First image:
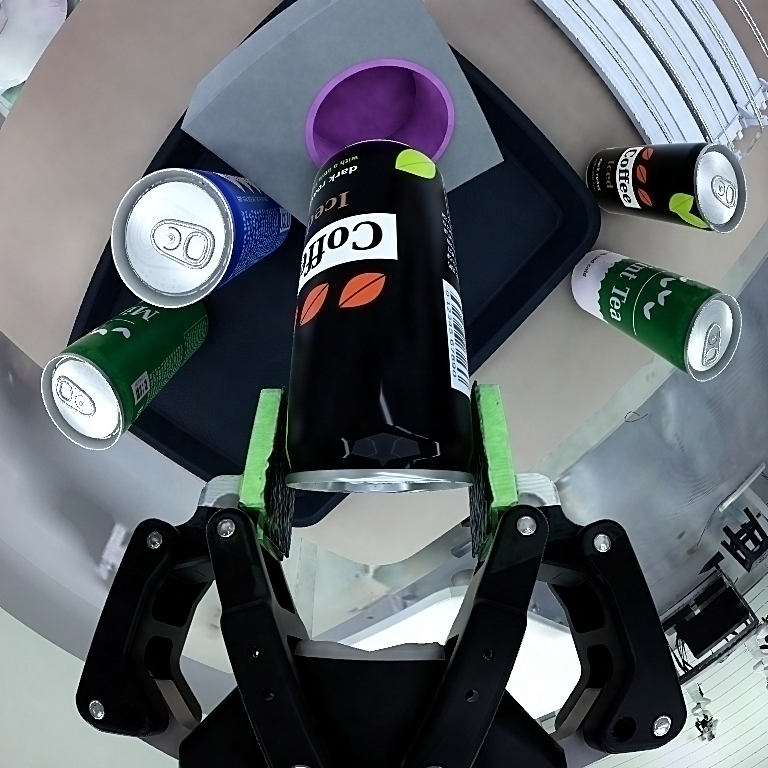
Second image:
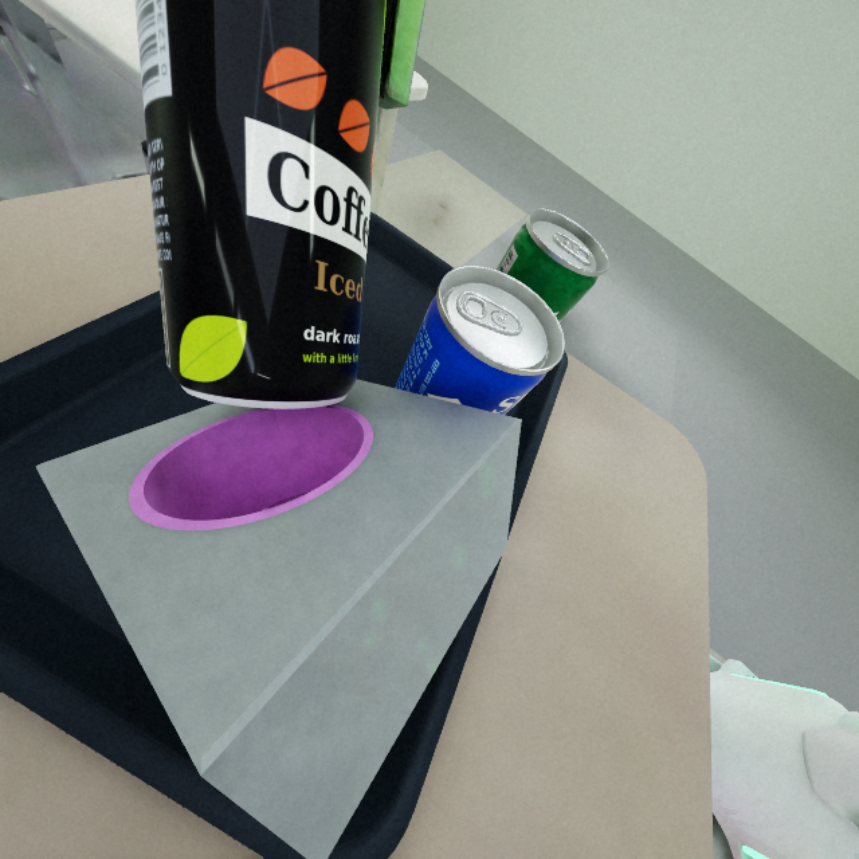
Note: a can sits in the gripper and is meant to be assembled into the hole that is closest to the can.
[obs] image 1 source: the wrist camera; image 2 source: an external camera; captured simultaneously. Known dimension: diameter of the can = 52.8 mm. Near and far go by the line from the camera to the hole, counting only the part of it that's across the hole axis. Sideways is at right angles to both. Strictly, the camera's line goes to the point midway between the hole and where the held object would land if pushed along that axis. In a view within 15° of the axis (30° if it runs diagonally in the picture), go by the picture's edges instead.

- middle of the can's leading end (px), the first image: (379, 183)
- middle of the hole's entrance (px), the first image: (382, 129)
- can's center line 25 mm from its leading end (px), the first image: (379, 226)
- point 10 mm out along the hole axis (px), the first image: (390, 139)
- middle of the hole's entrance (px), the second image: (265, 447)
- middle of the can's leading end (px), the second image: (273, 391)
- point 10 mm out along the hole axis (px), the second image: (254, 416)
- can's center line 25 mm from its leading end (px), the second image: (273, 311)
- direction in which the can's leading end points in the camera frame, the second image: [-0.14, 0.95, 0.28]
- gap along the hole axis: 9 mm
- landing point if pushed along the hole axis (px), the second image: (280, 414)
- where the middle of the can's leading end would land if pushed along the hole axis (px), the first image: (373, 173)
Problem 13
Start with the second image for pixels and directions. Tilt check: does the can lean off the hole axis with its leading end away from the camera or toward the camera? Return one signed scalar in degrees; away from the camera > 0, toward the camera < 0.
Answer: -6
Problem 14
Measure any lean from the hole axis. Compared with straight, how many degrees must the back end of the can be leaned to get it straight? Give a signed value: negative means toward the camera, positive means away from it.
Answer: -6°
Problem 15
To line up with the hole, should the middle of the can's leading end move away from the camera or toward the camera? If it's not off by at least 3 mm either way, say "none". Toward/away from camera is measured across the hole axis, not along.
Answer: toward
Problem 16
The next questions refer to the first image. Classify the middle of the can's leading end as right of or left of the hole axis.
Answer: left
